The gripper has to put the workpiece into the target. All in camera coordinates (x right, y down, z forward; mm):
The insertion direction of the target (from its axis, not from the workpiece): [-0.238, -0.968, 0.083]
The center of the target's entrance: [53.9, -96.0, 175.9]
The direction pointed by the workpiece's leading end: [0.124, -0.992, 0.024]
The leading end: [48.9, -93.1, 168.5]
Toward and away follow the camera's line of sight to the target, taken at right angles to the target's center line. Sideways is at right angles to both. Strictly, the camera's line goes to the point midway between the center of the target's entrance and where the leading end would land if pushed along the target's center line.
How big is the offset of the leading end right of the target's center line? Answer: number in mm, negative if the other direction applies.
-2.2
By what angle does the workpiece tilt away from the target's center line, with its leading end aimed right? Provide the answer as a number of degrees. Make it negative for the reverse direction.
20
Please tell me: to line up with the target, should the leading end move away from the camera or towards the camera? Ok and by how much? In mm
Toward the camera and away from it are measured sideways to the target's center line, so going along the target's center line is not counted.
8.9 mm away
